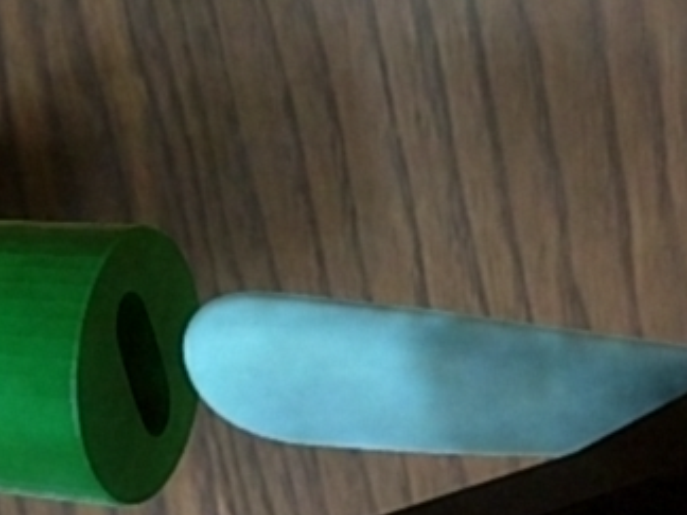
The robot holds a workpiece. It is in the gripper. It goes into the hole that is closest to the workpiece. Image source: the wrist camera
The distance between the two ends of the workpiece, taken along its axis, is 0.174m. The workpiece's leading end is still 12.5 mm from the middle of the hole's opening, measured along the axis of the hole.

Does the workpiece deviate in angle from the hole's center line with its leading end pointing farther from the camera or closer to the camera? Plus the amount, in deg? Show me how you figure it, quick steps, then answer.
If it were straight, the workpiece would be seen about 65° from end-on
It's seen about 57° from end-on
Its tail end leans 65 - 57 = 8° closer to the camera, so its leading end points farther from the camera
=> 8 deg farther
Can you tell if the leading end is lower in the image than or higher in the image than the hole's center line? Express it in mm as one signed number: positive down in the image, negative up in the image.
-1.1
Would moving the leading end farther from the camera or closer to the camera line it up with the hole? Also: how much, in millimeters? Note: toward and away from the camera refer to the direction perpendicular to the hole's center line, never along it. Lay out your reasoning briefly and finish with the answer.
Leading end at (192, 360), hole at (144, 365)
Gap along the axis ≈ 12.5 mm
Pushed straight in, it lands at (107, 354)
Its miss has a component of 37.7 px closer to the camera
Scale that way ≈ 3.43 px/mm
Offset = 37.7 / 3.43 = 11.0 mm
=> 11.0 mm farther
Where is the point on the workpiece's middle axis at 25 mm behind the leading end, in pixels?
(365, 376)
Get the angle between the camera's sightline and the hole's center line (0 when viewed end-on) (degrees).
63
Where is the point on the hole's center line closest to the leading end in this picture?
(226, 371)
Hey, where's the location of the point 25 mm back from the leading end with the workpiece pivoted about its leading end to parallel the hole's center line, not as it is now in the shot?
(376, 373)
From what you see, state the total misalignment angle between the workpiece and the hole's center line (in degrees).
8
